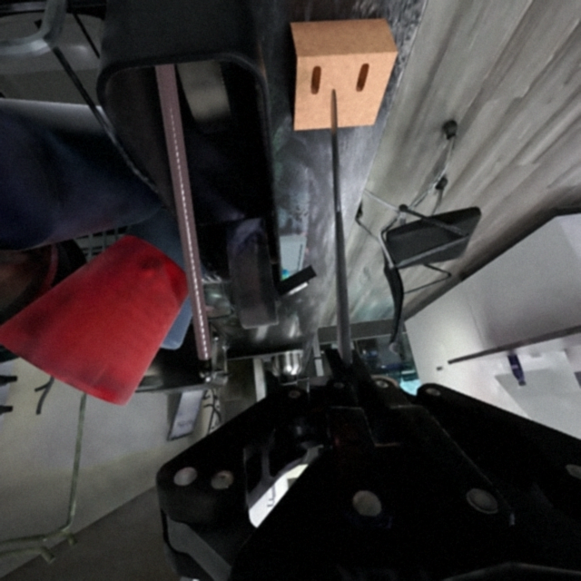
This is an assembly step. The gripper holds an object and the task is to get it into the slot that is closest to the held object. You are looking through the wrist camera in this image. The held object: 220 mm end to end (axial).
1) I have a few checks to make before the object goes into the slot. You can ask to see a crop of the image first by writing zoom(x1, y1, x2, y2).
zoom(230, 0, 410, 180)
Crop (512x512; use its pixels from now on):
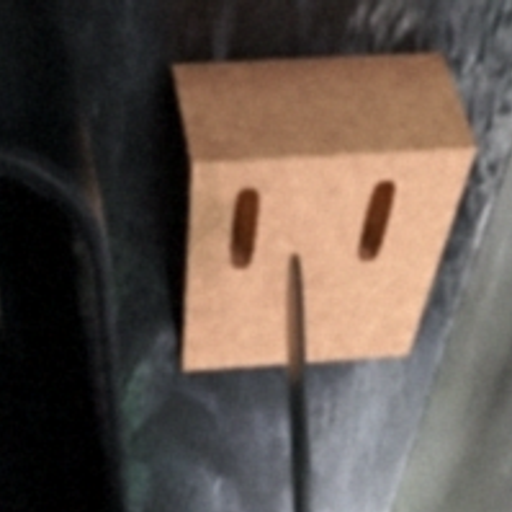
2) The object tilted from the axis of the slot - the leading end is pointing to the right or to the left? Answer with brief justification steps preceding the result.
Leading end at (292,264)
50 mm back along its center line: (299,419)
If it were straight, that would be at (328,417)
The difference has a component of 29.5 px to the left
At about 4.48 px/mm, that's 29.5 / 4.48 = 6.6 mm
Its tail end leans asin(6.6 / 50) = 8° that way, so its leading end points to the right
Answer: right
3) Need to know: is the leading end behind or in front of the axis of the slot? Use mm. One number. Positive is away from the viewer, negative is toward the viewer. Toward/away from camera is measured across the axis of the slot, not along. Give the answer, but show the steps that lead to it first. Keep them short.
Leading end at (292,264), slot at (244,230)
Gap along the axis ≈ 25.3 mm
Pushed straight in, it lands at (275,195)
Its miss has a component of 21.3 px toward the viewer
Scale that way ≈ 3.61 px/mm
Offset = 21.3 / 3.61 = 5.9 mm
Answer: -5.9
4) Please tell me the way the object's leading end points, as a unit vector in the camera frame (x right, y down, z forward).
[0.01, -0.94, 0.34]
